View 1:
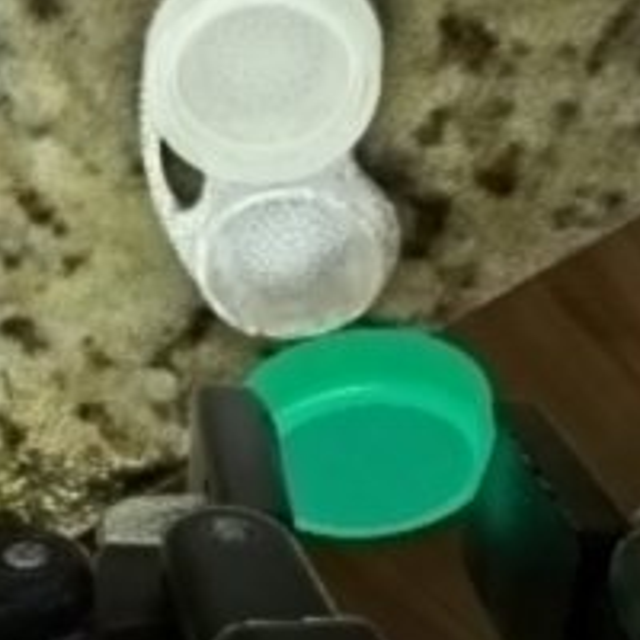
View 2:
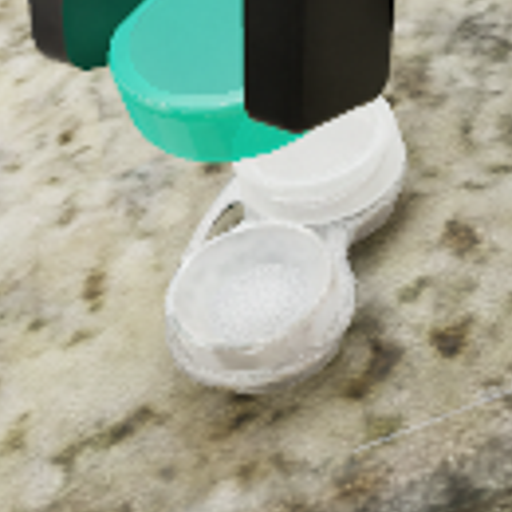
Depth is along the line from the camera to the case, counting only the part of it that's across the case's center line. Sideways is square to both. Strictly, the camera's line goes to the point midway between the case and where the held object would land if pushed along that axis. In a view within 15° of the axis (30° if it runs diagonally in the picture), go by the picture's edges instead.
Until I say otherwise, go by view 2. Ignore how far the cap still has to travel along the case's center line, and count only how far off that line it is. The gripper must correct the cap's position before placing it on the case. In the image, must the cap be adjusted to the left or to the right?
To the left
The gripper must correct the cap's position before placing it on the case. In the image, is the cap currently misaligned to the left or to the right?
To the right
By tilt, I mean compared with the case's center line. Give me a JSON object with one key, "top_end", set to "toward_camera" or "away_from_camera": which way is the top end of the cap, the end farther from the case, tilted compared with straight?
{"top_end": "toward_camera"}
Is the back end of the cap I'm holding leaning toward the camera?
Yes.
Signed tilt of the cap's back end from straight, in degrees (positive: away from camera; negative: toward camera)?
-8.3°
